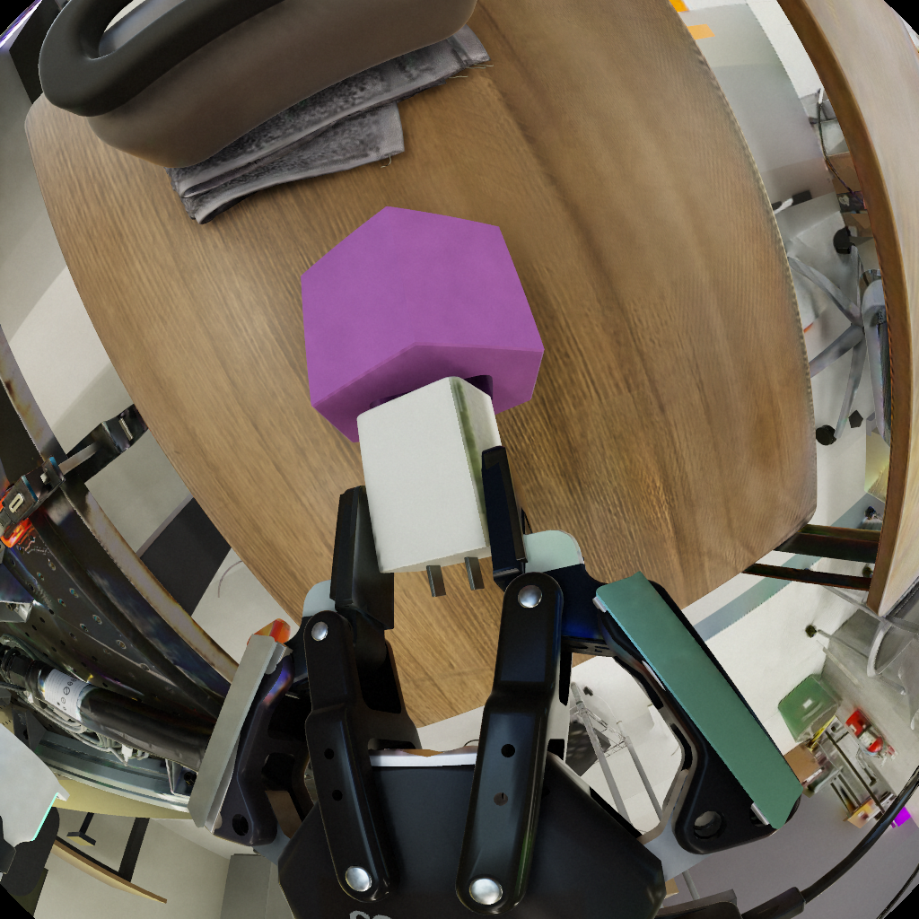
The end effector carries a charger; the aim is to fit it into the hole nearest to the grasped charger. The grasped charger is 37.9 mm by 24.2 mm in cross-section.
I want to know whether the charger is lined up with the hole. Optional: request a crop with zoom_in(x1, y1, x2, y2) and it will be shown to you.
zoom_in(240, 230, 700, 690)
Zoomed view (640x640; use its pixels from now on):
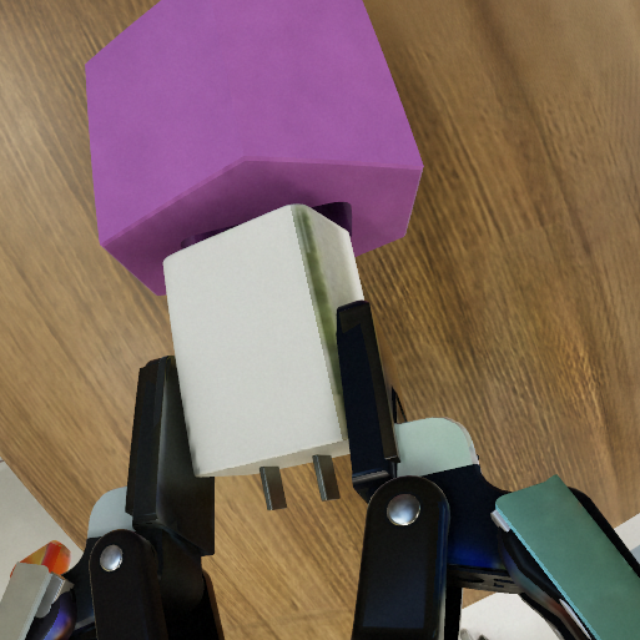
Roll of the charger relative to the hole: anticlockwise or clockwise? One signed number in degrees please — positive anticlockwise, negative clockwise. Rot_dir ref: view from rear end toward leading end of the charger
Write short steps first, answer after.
Across its leading end, its midline runs from (189, 275) to (329, 212)
Matched to the hole, that would run from (173, 263) to (338, 228)
So it's rolled about 25° anticlockwise
Final answer: +25
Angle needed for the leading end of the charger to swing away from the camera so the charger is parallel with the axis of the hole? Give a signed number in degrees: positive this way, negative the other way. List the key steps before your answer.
If it were straight, the charger would be seen about 69° from end-on
It's seen about 63° from end-on
Its rear end leans 69 - 63 = 6° nearer to the camera, so its leading end points further from the camera
Final answer: -6
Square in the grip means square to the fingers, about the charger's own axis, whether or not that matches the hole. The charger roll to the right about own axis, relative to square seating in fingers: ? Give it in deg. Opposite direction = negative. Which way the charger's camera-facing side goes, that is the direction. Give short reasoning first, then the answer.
Across its leading end, its midline runs from (189, 275) to (329, 212)
Square in the fingers, that would run from (180, 270) to (335, 220)
So it's rolled about 12° to the left
Final answer: -12
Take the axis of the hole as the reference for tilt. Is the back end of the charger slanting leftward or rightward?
It slants leftward.
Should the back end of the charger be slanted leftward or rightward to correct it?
It should be slanted rightward.
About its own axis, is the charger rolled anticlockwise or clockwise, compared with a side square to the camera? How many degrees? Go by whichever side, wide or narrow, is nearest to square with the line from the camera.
29° anticlockwise
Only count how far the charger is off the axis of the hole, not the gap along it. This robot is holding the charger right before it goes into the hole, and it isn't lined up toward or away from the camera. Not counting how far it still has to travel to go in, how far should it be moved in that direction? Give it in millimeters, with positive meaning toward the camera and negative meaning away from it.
-17.9 mm
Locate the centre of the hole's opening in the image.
(271, 239)
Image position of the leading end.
(254, 245)
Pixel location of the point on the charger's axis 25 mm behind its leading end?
(273, 351)
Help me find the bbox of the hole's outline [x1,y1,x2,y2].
[175, 197, 353, 276]
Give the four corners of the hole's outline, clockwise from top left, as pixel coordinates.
(175, 239), (353, 197), (351, 240), (203, 276)
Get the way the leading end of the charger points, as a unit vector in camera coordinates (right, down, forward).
[-0.18, -0.92, 0.33]
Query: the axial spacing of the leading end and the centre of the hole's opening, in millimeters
7.7
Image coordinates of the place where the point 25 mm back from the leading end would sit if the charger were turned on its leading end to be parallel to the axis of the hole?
(278, 353)
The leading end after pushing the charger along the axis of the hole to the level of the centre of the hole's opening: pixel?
(248, 215)
